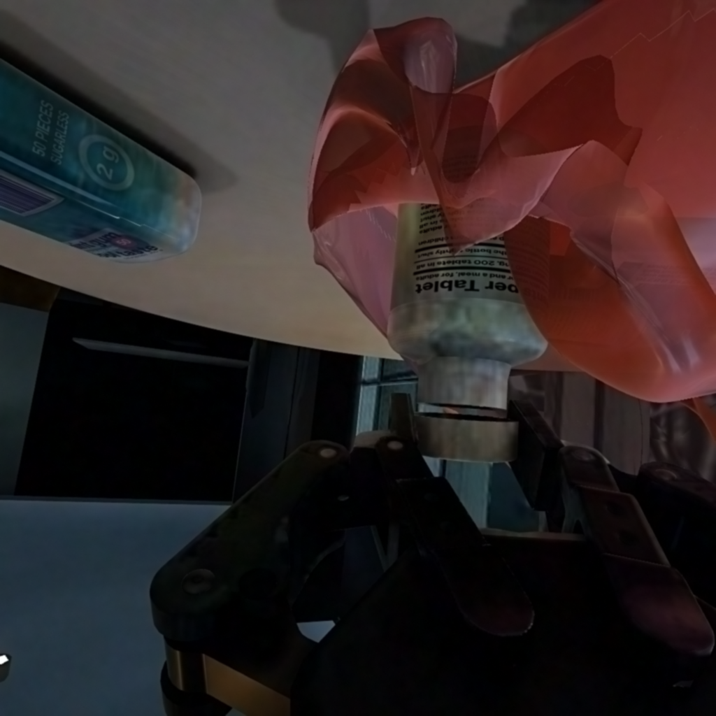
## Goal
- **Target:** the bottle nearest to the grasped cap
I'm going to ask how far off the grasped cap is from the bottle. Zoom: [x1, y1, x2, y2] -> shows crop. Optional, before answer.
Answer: [370, 310, 570, 510]
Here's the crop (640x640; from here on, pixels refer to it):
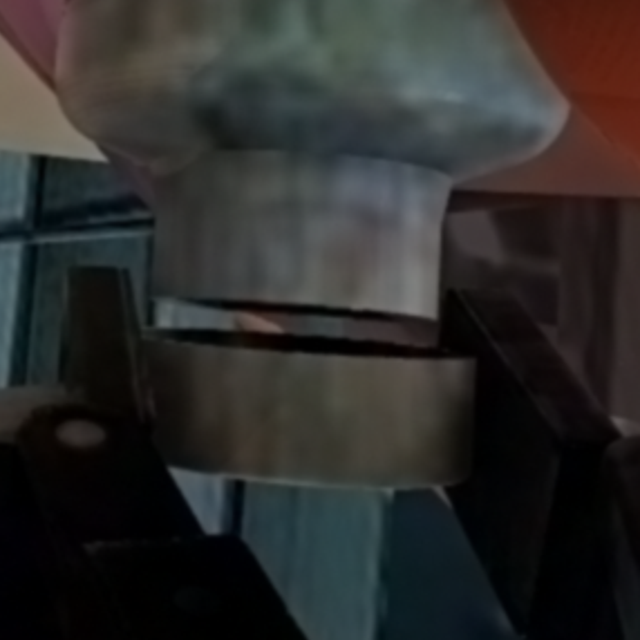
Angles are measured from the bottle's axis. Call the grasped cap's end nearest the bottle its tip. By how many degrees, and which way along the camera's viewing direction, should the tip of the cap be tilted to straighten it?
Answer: 5° away from the camera
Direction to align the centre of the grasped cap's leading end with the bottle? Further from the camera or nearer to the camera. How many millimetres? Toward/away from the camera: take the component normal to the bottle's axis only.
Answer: Hard to tell from this view: probably between 15.0 mm nearer and 6.0 mm further. A closer look or another angle would help.
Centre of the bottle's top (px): [290, 310]
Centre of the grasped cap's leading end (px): [289, 341]
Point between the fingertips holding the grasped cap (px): [274, 352]
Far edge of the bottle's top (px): [290, 316]
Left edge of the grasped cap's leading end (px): [114, 329]
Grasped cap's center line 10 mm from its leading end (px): [285, 432]
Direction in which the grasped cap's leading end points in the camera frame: [0.06, -1.00, 0.06]
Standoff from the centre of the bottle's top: 3.4 mm
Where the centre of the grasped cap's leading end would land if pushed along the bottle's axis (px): [291, 311]
